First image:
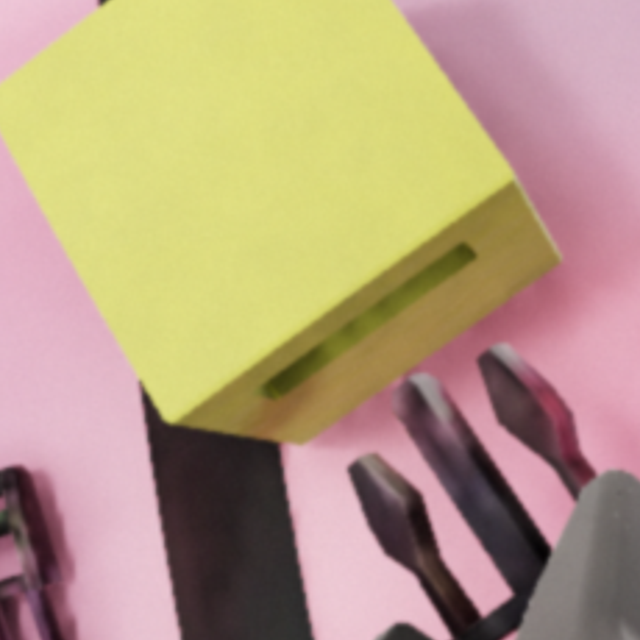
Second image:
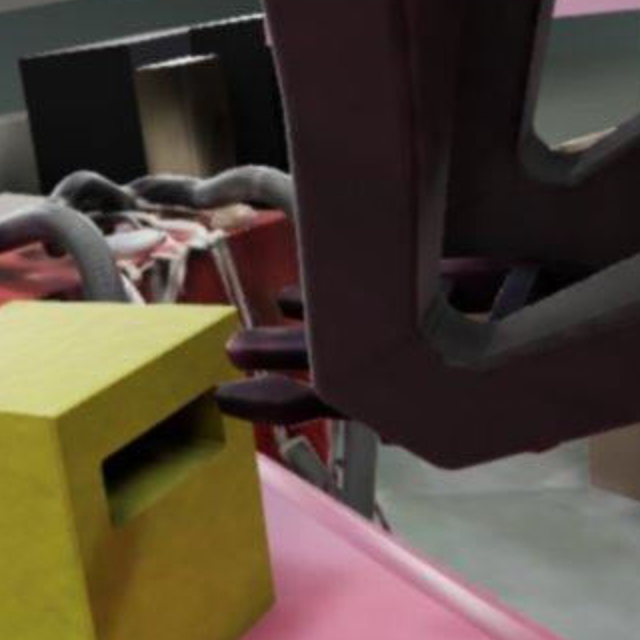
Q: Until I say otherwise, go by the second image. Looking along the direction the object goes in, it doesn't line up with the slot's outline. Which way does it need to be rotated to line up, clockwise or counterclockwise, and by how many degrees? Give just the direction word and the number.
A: clockwise 21
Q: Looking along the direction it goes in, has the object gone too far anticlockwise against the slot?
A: Yes
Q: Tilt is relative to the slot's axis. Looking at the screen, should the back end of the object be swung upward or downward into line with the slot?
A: downward
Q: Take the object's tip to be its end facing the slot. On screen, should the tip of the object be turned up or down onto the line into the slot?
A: up
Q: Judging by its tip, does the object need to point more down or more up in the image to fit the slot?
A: up
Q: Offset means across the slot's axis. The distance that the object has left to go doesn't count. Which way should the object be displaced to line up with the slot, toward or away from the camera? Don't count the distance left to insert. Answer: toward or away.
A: away
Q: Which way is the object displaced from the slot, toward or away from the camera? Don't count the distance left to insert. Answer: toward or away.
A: toward
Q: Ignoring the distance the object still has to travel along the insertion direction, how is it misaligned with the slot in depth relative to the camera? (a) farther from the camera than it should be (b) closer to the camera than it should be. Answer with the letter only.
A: b
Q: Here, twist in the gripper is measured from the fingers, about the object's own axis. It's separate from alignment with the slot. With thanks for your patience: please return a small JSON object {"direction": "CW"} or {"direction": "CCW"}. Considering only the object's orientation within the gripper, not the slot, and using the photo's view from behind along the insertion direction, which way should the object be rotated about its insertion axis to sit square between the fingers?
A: {"direction": "CW"}
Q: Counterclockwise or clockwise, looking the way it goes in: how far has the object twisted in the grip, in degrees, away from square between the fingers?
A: counterclockwise, 2 degrees
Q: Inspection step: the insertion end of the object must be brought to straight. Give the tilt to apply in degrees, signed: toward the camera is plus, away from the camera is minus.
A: 2°
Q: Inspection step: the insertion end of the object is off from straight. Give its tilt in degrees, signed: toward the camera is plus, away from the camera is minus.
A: -2°
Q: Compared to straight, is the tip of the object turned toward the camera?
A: No
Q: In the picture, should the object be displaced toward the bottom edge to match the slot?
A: Yes
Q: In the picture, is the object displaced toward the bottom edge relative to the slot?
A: No
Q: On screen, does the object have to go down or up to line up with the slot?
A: Down
